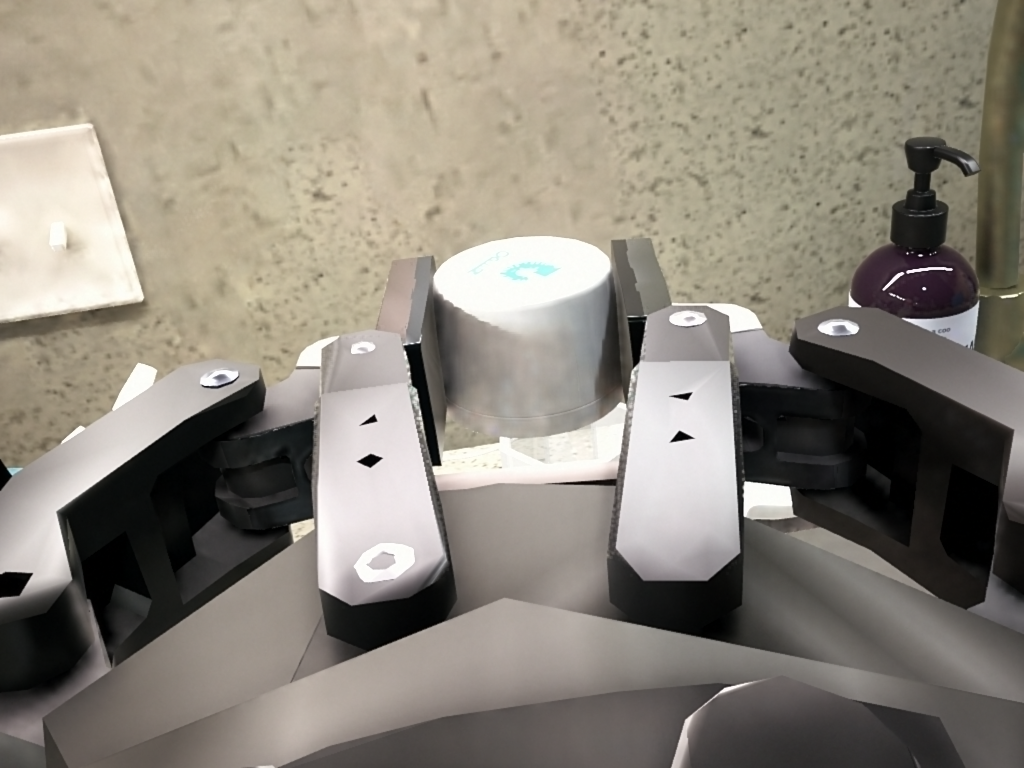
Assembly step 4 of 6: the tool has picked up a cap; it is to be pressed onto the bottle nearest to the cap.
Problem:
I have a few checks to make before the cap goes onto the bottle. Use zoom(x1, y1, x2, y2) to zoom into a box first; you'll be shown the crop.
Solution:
zoom(350, 250, 670, 570)
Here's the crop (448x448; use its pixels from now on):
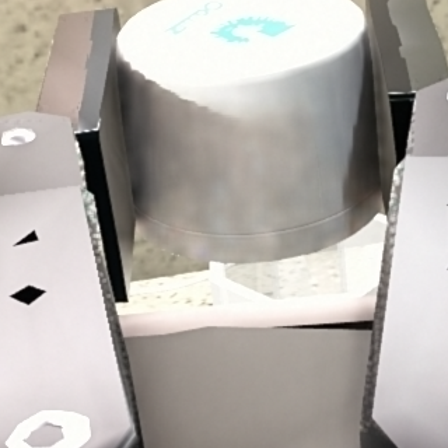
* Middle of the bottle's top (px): (307, 250)
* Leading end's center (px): (257, 196)
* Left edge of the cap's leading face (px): (127, 208)
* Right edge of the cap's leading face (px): (387, 184)
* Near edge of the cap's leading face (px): (261, 265)
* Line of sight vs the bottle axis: 59 degrees
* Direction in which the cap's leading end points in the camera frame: [0.10, 0.87, 0.48]
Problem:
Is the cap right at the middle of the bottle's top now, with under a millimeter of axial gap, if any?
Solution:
No
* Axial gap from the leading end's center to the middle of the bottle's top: 9.7 mm
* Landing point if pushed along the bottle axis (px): (264, 262)
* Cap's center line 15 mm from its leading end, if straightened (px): (245, 87)
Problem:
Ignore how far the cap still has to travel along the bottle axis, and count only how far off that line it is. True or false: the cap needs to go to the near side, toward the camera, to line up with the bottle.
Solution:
False
